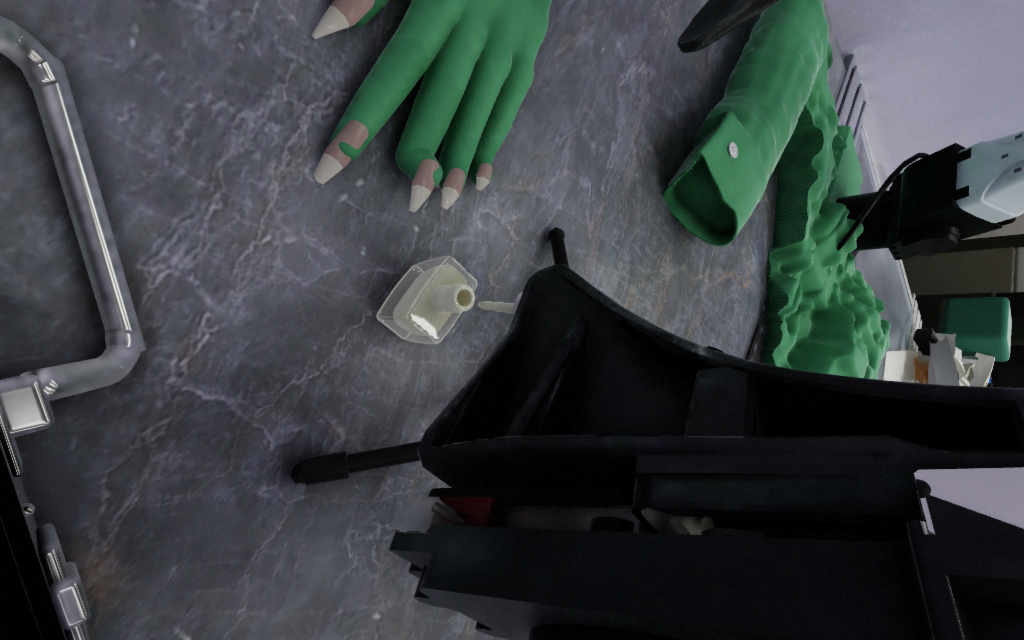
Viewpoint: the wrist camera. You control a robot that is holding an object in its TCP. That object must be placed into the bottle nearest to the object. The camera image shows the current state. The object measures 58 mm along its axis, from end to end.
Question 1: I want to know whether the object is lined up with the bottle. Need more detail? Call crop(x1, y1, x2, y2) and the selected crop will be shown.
crop(440, 260, 540, 360)
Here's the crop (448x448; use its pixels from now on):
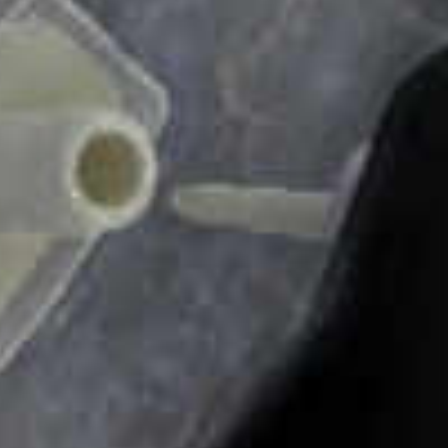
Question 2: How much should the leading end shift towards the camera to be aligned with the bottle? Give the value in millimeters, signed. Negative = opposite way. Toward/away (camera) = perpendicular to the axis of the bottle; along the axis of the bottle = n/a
2.1
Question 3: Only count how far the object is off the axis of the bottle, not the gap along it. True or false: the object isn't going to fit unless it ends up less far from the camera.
True
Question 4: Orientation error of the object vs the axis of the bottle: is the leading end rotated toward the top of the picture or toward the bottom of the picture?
Up
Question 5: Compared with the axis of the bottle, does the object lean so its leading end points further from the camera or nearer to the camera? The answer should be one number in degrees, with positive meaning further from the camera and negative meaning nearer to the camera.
-0.1
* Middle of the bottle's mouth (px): x=109, y=169
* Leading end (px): x=182, y=199
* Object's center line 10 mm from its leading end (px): x=256, y=208
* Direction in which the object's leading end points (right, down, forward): [-0.67, -0.10, 0.73]
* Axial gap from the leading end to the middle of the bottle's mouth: 7.4 mm
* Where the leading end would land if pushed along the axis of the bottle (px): x=130, y=202
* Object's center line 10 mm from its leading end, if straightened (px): x=255, y=195
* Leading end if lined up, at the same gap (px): x=160, y=165
